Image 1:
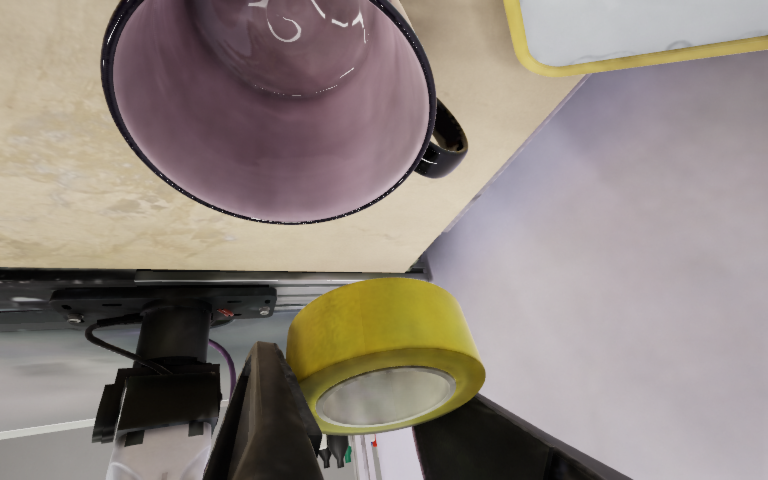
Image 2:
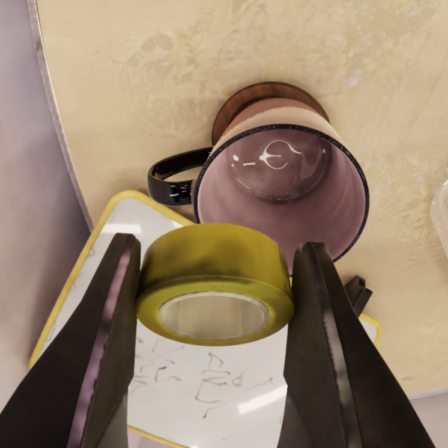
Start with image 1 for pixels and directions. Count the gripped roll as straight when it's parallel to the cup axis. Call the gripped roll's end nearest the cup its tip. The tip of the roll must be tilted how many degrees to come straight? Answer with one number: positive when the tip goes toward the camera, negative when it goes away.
+15°
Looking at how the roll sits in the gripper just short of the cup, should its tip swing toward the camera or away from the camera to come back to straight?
Its tip should swing 15° toward the camera.
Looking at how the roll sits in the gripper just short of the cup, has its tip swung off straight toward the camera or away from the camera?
Its tip has swung 15° away from the camera.
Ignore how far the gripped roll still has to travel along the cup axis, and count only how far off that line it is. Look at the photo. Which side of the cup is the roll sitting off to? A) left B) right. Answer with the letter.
B
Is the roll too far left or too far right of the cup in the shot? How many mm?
Right, 16.7 mm
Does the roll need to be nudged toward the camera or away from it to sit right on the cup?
Toward it
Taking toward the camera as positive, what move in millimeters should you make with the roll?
19.9 mm
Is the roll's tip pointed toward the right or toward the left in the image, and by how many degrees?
Toward the right, 3°
